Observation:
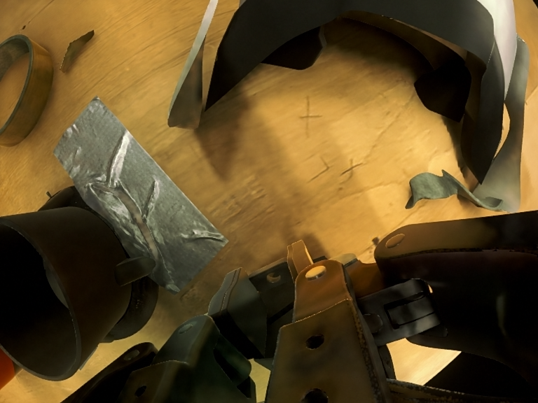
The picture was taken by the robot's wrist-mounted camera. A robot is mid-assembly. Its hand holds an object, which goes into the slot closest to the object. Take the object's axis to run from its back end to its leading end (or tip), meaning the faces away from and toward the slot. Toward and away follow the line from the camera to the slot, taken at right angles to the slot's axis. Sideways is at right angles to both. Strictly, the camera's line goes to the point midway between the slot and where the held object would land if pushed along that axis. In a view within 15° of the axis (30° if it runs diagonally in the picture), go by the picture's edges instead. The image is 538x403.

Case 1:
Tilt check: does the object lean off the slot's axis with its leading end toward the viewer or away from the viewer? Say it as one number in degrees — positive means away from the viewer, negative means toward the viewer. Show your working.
Leading end at (281, 282)
10 mm back along its center line: (266, 267)
If it were straight, that would be at (266, 267)
The difference has a component of 0.3 px away from the viewer
At about 1.36 px/mm, that's 0.3 / 1.36 = 0.2 mm
Its back end leans asin(0.2 / 10) = 1° that way, so its leading end points toward the viewer
So: -1
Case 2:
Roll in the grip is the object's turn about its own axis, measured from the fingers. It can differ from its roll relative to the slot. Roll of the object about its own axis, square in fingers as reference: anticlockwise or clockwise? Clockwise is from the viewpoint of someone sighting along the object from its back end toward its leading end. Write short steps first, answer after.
Across its leading end, its midline runs from (260, 291) to (303, 272)
Square in the fingers, that would run from (260, 295) to (302, 268)
So it's rolled about 13° clockwise
So: Clockwise
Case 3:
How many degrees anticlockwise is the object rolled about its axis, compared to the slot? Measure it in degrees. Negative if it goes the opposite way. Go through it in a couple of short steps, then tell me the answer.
Across its leading end, its midline runs from (260, 291) to (303, 272)
Matched to the slot, that would run from (260, 297) to (301, 266)
So it's rolled about 22° clockwise
So: -22
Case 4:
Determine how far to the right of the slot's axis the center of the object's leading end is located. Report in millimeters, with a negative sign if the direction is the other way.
3.9
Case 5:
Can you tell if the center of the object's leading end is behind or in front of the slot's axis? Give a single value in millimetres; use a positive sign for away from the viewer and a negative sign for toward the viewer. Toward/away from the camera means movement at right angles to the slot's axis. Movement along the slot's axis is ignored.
3.8
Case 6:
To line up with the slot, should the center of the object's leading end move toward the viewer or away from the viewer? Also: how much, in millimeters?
Toward, 3.8 mm
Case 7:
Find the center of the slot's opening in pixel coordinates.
(291, 305)
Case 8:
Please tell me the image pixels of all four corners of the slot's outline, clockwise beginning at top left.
(267, 319), (313, 286), (316, 290), (269, 324)
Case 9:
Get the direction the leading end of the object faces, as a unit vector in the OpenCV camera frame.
[0.59, 0.73, 0.34]
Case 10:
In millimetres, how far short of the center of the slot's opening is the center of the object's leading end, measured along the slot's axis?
9.8 mm
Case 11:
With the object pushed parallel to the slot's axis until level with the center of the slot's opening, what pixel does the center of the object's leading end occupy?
(293, 295)
